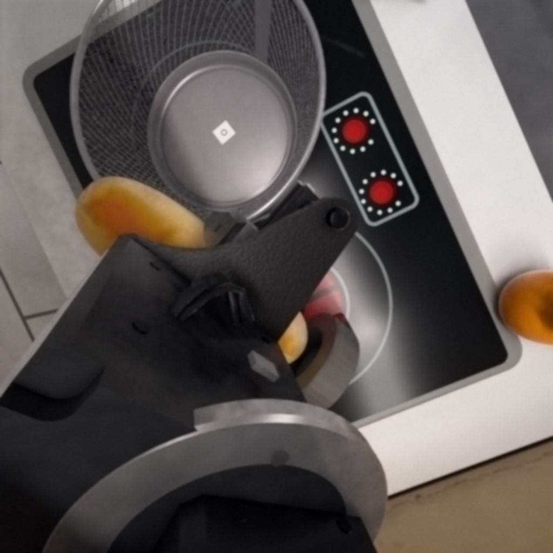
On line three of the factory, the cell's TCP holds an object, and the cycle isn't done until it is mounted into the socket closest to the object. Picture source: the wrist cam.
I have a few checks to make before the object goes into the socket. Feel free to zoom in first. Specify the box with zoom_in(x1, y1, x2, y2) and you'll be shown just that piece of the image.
zoom_in(80, 180, 360, 460)
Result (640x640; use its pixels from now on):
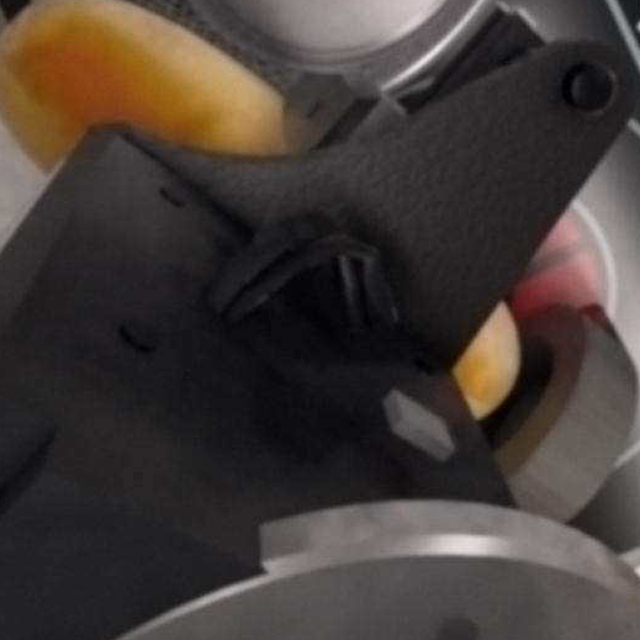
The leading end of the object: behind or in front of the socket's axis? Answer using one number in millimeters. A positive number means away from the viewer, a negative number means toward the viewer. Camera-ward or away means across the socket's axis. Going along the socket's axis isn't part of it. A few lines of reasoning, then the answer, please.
Leading end at x=497, y=390, socket at x=501, y=395
Gap along the axis ≈ 1.4 mm
Pushed straight in, it lands at x=502, y=394
Its miss has a component of 0.4 px toward the viewer
Scale that way ≈ 2.3 px/mm
Offset = 0.4 / 2.3 = 0.2 mm
Final answer: -0.2
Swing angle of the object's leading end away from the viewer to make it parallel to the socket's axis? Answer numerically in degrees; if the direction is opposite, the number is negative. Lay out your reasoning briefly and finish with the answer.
If it were straight, the object would be seen about 64° from end-on
It's seen about 63° from end-on
Its back end leans 64 - 63 = 1° toward the viewer, so its leading end points away from the viewer
Final answer: -1
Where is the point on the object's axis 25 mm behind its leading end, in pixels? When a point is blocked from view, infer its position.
x=403, y=318
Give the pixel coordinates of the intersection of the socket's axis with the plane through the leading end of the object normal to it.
x=496, y=391
